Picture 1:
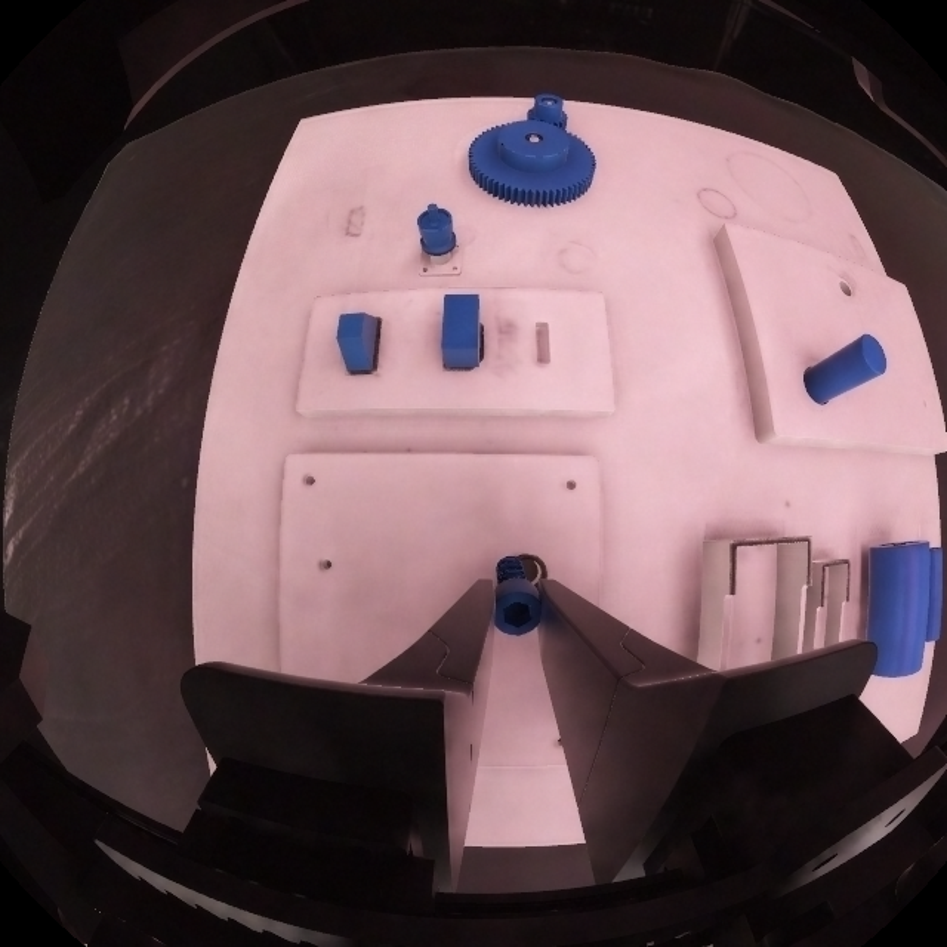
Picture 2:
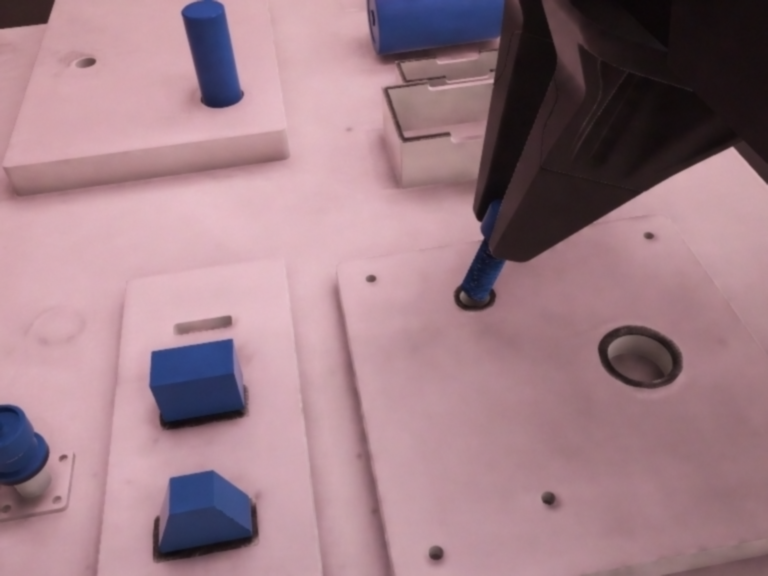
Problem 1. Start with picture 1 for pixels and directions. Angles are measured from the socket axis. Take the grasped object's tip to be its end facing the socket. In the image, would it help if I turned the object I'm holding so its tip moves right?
Yes
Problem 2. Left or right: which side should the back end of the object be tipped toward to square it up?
Left
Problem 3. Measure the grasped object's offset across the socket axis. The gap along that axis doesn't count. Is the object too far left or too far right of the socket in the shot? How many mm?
Left, 6.2 mm
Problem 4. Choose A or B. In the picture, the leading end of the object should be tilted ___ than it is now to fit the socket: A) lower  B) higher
A
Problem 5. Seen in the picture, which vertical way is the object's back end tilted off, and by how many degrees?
Down, 20.9°
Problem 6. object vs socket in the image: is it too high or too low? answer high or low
high
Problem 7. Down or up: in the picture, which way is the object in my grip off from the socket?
up
